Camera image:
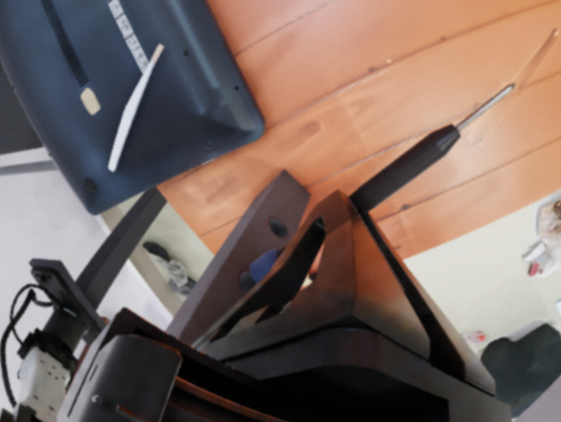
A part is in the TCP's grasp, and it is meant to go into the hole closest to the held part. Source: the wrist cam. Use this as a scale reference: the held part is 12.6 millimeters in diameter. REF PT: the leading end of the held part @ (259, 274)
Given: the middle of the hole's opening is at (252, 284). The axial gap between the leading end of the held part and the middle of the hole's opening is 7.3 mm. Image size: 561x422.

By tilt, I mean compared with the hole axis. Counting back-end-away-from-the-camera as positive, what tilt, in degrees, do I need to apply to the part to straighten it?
3 degrees

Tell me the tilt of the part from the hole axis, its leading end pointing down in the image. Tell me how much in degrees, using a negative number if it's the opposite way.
-2

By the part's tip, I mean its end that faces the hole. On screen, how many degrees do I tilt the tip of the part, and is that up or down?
2°, down
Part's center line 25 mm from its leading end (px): (293, 250)
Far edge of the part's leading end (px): (266, 269)
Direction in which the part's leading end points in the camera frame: [-0.69, 0.55, 0.47]
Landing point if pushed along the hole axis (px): (250, 281)
